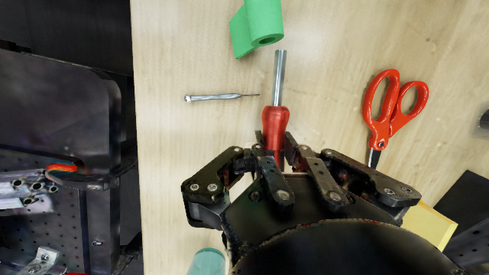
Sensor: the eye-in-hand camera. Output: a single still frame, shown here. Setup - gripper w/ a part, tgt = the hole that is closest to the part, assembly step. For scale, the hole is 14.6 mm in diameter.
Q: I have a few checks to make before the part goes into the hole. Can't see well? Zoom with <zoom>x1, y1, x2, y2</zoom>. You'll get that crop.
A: <zoom>230, 20, 330, 120</zoom>
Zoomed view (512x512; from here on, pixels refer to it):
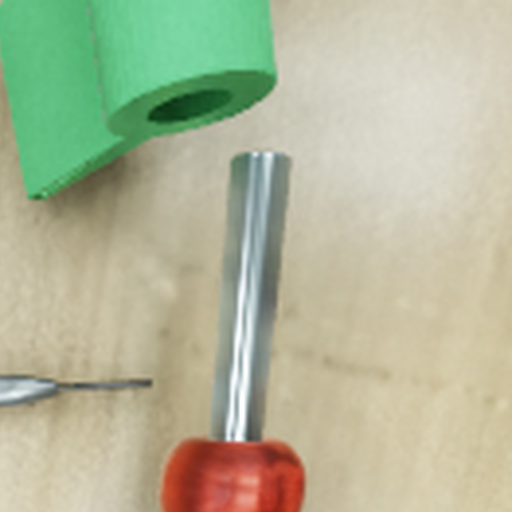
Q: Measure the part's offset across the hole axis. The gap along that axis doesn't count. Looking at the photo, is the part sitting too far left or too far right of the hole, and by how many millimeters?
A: Too far right, 11 mm
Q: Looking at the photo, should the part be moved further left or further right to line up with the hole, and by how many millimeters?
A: Further left, 11 mm
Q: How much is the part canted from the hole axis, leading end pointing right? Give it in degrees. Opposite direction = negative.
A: 12
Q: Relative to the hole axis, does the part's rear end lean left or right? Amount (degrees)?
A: 12° left
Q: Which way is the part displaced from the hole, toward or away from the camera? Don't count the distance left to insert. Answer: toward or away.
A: away
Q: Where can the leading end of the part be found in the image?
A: (261, 157)
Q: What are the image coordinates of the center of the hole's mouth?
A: (189, 107)
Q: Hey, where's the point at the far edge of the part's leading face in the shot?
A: (260, 164)
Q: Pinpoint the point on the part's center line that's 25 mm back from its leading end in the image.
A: (247, 308)
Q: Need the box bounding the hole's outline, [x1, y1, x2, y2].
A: [146, 89, 233, 123]
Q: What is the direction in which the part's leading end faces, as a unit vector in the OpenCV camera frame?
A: [0.02, -0.95, -0.32]
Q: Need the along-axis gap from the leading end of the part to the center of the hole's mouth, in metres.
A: 0.009
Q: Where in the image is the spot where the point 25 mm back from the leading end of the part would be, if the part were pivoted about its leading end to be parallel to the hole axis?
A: (276, 306)
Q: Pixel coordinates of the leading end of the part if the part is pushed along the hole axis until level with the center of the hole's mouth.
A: (255, 103)
